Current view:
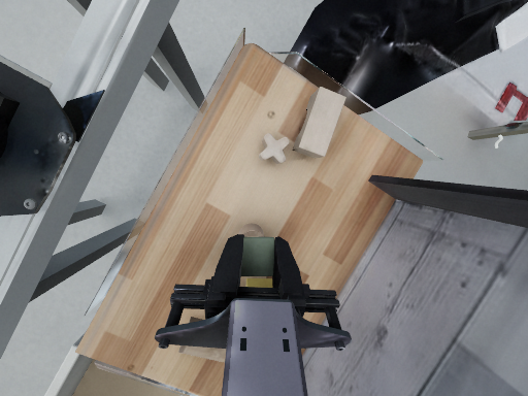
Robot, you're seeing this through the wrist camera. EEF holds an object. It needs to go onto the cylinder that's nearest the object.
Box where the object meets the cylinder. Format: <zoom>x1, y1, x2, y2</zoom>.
<zoom>190, 190, 300, 300</zoom>
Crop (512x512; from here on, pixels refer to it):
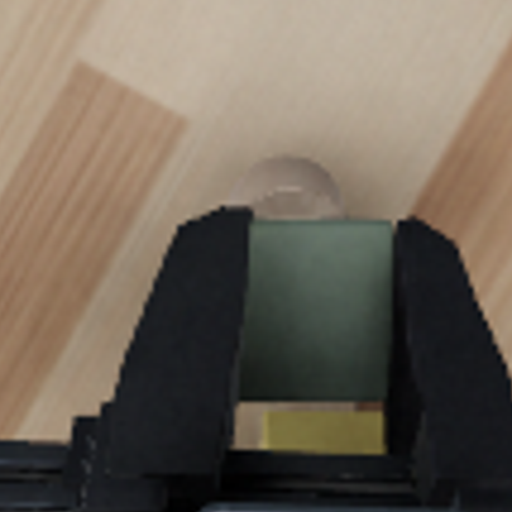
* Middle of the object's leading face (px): [301, 295]
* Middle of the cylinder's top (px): [290, 252]
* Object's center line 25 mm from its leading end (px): [309, 310]
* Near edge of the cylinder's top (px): [280, 188]
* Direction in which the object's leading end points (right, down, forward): [-0.09, 0.16, 0.98]
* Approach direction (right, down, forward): [-0.10, -0.13, 0.99]
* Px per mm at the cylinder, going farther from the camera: 4.4
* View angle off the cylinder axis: 20°
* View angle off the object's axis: 6°
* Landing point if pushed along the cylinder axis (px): [292, 238]
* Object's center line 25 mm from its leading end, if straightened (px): [311, 356]

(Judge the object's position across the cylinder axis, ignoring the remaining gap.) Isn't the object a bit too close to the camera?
Yes

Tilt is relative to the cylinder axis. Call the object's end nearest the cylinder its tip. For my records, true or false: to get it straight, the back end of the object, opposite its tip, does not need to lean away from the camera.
False

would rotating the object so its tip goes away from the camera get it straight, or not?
no

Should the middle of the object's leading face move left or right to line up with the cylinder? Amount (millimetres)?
Left, 0.9 mm

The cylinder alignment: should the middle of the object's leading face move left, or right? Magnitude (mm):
Left, 0.9 mm
